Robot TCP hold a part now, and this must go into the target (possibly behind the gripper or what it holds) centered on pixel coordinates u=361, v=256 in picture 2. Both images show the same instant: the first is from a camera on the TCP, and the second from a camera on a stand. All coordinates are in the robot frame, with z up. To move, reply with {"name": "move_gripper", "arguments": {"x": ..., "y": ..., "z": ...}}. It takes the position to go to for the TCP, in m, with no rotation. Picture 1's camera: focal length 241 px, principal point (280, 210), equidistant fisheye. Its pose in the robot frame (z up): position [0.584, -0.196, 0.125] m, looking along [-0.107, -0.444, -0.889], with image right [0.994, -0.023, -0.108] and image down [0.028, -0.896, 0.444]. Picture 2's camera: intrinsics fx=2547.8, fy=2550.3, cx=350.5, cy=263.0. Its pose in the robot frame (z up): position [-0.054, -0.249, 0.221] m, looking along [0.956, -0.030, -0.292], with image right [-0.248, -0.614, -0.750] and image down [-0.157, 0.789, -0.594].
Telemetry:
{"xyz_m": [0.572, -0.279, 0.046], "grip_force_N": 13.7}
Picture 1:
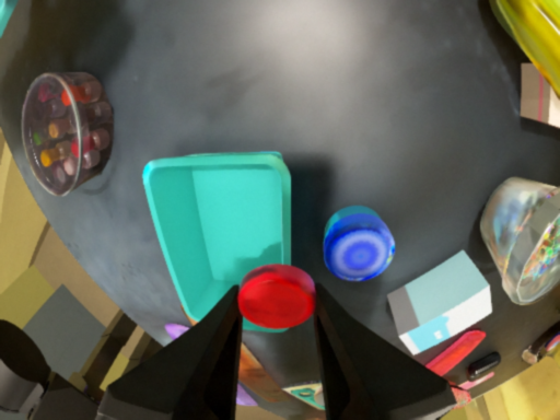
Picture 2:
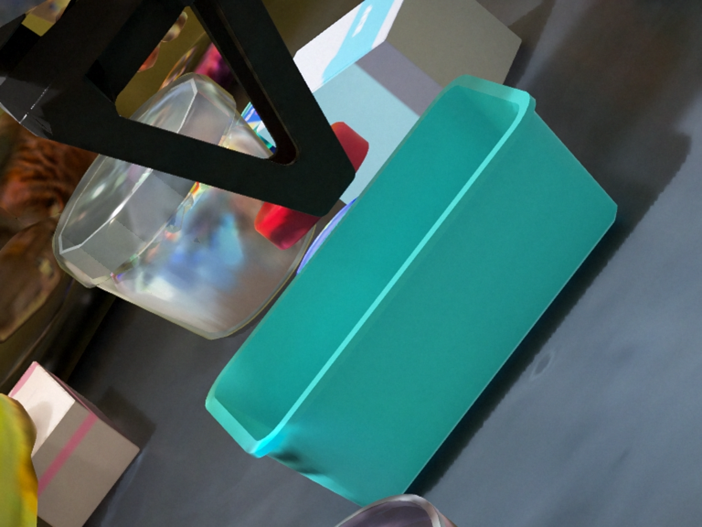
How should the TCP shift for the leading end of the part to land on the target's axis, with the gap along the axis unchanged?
{"name": "move_gripper", "arguments": {"x": 0.544, "y": -0.272, "z": 0.046}}
